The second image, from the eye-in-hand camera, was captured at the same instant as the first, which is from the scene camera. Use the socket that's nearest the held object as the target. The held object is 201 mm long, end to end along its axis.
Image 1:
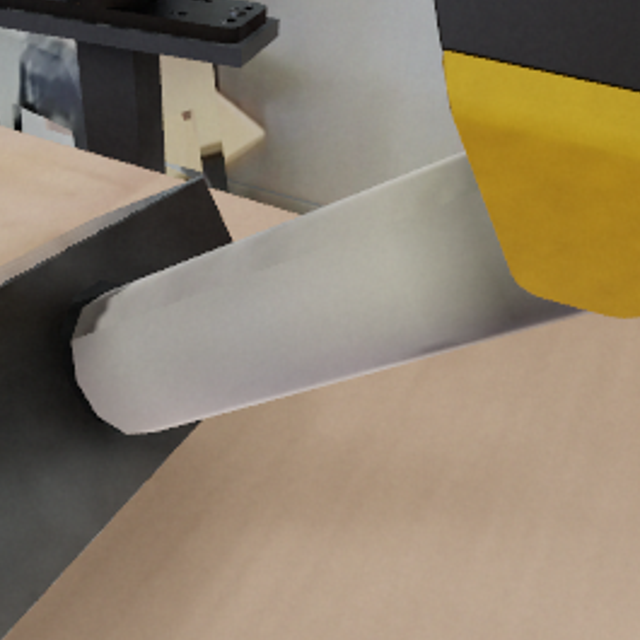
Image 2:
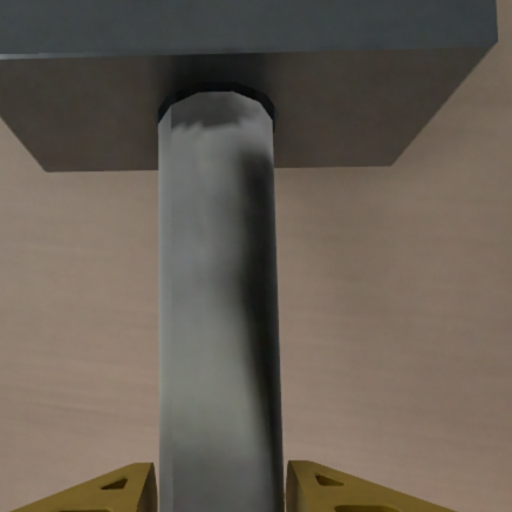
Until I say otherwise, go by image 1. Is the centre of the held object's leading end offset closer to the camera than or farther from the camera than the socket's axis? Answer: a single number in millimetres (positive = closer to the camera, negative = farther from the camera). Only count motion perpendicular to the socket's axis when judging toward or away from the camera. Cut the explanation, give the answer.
0
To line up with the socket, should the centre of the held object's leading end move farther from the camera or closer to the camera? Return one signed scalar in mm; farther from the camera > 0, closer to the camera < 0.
0
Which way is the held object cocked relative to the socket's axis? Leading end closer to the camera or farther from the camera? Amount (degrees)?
1 degree farther
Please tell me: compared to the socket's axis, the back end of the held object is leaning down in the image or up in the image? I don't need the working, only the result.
Up
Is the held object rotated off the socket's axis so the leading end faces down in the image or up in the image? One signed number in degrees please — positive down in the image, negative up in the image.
2
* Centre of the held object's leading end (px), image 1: (129, 362)
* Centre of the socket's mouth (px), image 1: (123, 355)
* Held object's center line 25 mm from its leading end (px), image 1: (235, 327)
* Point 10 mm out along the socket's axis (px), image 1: (165, 344)
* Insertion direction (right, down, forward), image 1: [-0.87, 0.22, 0.44]
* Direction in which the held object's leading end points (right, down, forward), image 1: [-0.85, 0.26, 0.46]
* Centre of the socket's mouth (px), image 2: (216, 124)
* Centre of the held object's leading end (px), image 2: (215, 131)
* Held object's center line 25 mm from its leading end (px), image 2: (215, 232)
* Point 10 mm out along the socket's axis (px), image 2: (216, 165)
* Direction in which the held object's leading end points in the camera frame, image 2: [0.00, -0.99, 0.11]
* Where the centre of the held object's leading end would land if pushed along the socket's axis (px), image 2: (215, 128)
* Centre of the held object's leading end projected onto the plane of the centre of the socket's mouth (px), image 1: (126, 363)
